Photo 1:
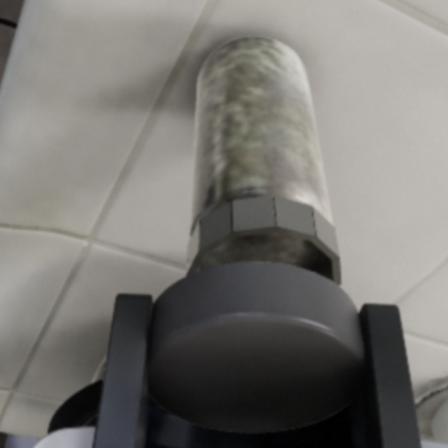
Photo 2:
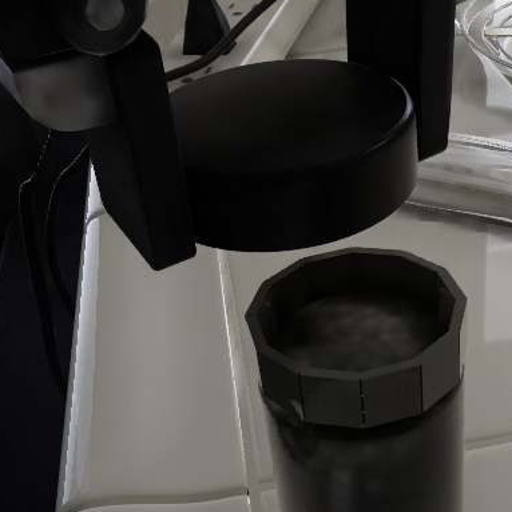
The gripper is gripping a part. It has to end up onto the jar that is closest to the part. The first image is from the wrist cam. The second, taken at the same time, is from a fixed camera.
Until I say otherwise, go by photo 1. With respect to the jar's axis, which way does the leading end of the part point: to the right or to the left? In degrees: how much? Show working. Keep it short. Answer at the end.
Leading end at [253, 328]
10 mm back along its center line: [253, 370]
If it were straight, that would be at [254, 370]
The difference has a component of 0.7 px to the left
At about 4.91 px/mm, that's 0.7 / 4.91 = 0.1 mm
Its rear end leans asin(0.1 / 10) = 1° that way, so its leading end points to the right
Final answer: right, 1°
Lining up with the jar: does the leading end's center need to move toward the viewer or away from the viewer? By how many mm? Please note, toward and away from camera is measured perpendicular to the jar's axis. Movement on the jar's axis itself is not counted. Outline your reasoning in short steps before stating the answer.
Photo 1: leading end at [253, 328], jar at [264, 280]
Photo 2: leading end at [286, 179], jar at [355, 305]
Let g be the gap along the axis, d the offset away from photo 1's camera, and s the offset to the right in photo 1
s ≈ -3.2 mm
In photo 1 it looks 10.2 mm out along the axis: 0.8 g + 0.61 d + 0.01 s = 10.2
In photo 2 it looks 22.3 mm out along the axis: 0.8 g - 0.47 d + 0.37 s = 22.3
Solving: g = 22.1 mm, d = -12.3 mm
Final answer: away, 12.3 mm
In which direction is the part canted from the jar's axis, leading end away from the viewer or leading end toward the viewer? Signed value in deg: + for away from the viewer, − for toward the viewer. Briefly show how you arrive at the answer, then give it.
If it were straight, the part would be seen about 57° from end-on
It's seen about 56° from end-on
Its rear end leans 57 - 56 = 1° toward the viewer, so its leading end points away from the viewer
Final answer: +1
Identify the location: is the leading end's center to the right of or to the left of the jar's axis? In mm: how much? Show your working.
Leading end at [253, 328], jar at [264, 280]
Gap along the axis ≈ 22.2 mm
Pushed straight on, it lands at [249, 249]
Its miss has a component of 13.1 px to the left
Scale that way ≈ 4.06 px/mm
Offset = 13.1 / 4.06 = 3.2 mm
Final answer: left, 3.2 mm
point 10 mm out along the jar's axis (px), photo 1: [266, 313]
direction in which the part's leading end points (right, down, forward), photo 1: [0.00, -0.71, 0.71]
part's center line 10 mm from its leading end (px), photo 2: [278, 126]
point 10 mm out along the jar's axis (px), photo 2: [352, 259]
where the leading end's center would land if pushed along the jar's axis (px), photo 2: [298, 285]
